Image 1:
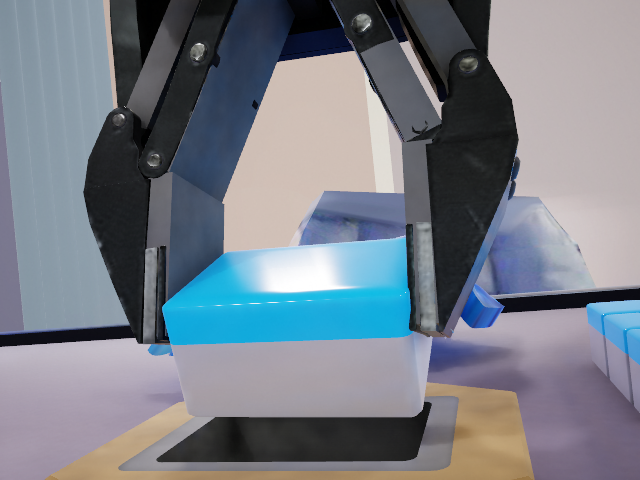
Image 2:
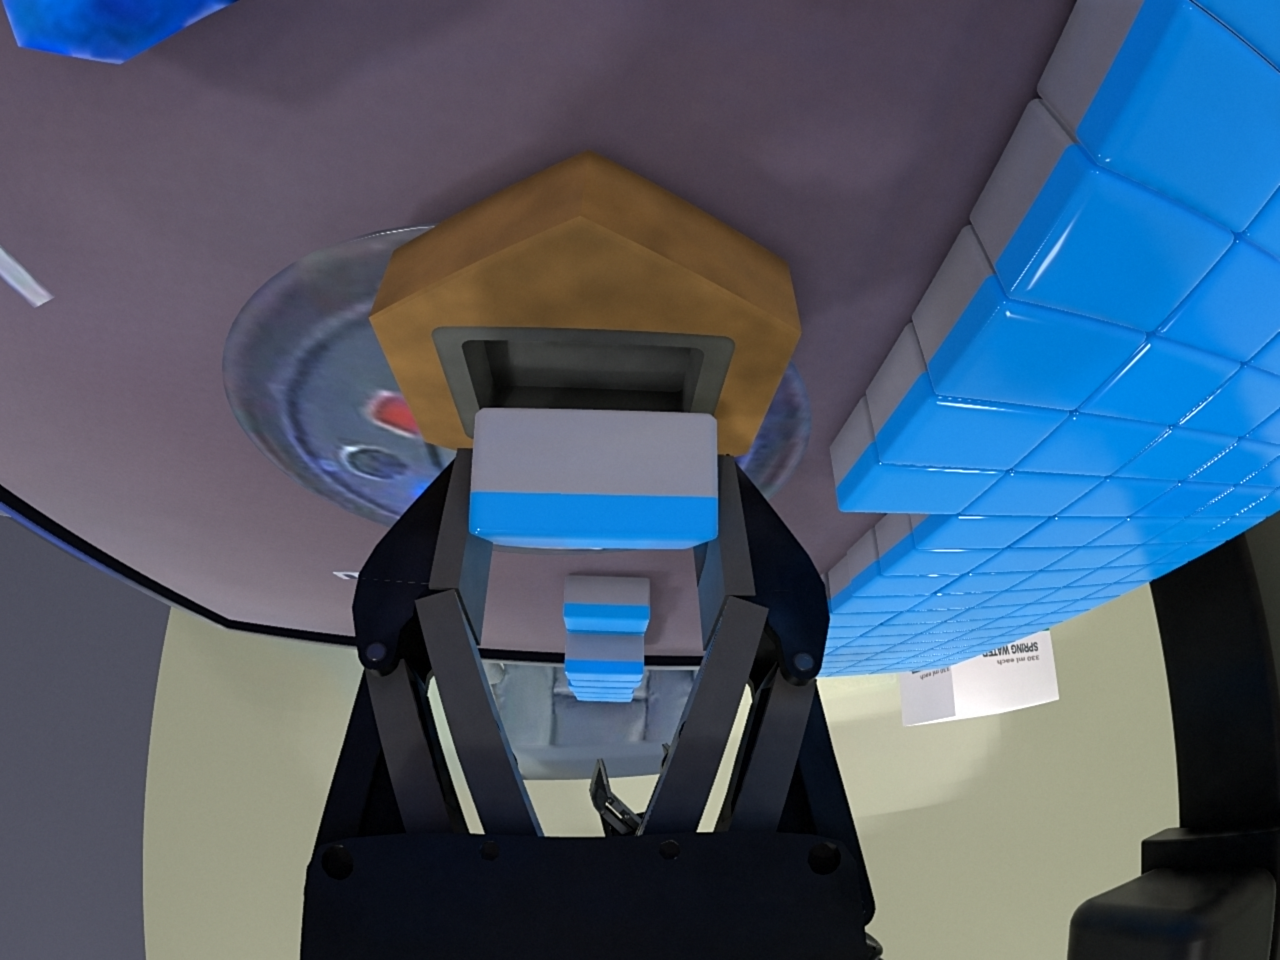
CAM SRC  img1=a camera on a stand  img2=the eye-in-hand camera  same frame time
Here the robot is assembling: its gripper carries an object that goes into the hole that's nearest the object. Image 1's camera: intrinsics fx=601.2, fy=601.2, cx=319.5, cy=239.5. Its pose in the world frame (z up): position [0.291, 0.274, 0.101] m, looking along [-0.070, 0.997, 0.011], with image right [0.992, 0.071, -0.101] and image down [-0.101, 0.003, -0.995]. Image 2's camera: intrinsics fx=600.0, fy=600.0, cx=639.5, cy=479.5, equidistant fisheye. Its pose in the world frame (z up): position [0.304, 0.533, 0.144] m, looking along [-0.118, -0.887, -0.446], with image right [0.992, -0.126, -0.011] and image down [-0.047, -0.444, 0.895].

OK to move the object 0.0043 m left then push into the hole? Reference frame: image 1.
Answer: No. Swing the object's rear end 4° right and 16° farther from the camera, pivoting on its leading end. Then make that move, and push it straight in.
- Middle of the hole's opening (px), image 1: (304, 429)
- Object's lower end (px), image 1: (317, 375)
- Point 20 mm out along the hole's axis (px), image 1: (295, 342)
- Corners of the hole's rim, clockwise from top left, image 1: (150, 462), (229, 407), (432, 401), (415, 461)
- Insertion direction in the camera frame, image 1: [0.10, 0.99, -0.01]
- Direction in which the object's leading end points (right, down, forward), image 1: [0.15, 0.95, 0.27]
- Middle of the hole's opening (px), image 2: (582, 394)
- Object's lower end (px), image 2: (596, 430)
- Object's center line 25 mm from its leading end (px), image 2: (593, 536)
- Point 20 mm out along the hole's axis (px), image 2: (577, 464)
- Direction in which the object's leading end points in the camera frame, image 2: [0.01, -0.99, 0.17]
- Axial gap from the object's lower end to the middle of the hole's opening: 0.0118 m
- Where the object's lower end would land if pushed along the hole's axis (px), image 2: (598, 389)
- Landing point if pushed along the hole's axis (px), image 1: (323, 425)
